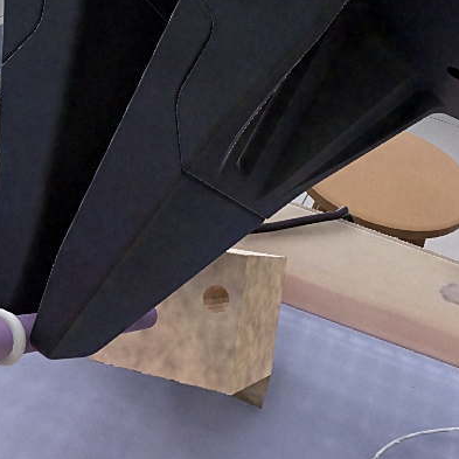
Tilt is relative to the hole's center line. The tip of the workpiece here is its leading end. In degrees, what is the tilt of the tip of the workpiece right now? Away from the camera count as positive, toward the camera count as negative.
-1.9°

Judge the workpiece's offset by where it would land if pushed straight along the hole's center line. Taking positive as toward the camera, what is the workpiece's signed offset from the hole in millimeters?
-1 mm

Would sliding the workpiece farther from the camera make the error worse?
Yes

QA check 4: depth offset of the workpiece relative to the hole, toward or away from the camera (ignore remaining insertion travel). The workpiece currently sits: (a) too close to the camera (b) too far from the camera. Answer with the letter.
b

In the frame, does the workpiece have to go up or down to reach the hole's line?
It has to go up in the frame.

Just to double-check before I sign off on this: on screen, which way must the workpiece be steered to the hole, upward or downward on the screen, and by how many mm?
Upward, 1 mm
